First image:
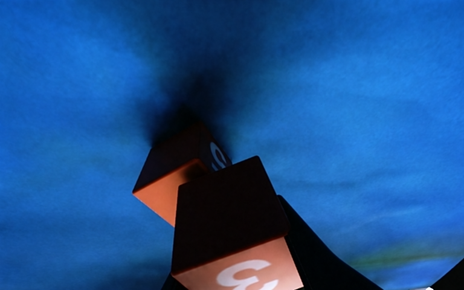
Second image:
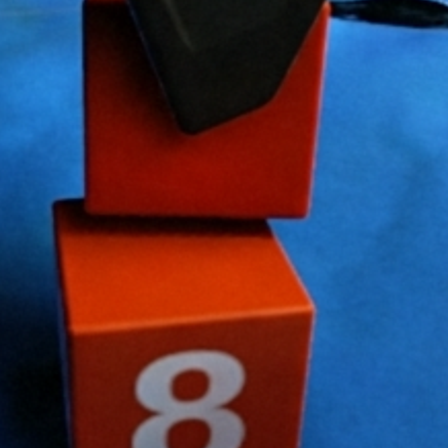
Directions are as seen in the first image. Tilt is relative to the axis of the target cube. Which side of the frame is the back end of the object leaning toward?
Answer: Right
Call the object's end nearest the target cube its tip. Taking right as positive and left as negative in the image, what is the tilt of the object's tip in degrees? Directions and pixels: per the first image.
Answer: -4°
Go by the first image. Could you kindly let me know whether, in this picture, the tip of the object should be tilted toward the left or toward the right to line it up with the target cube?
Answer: The tip should be tilted toward the right.
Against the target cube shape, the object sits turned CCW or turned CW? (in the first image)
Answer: CW
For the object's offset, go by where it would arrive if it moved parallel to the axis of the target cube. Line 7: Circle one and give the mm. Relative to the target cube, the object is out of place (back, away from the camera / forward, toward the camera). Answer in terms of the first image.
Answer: Forward, toward the camera, 3.6 mm
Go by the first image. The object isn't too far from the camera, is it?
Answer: No, it isn't.
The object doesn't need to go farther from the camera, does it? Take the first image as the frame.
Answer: Yes, it does.
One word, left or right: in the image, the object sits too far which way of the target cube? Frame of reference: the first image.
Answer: right
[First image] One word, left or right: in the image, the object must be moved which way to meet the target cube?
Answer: left
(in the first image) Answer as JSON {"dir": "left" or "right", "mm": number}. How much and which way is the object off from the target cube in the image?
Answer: {"dir": "right", "mm": 16.8}
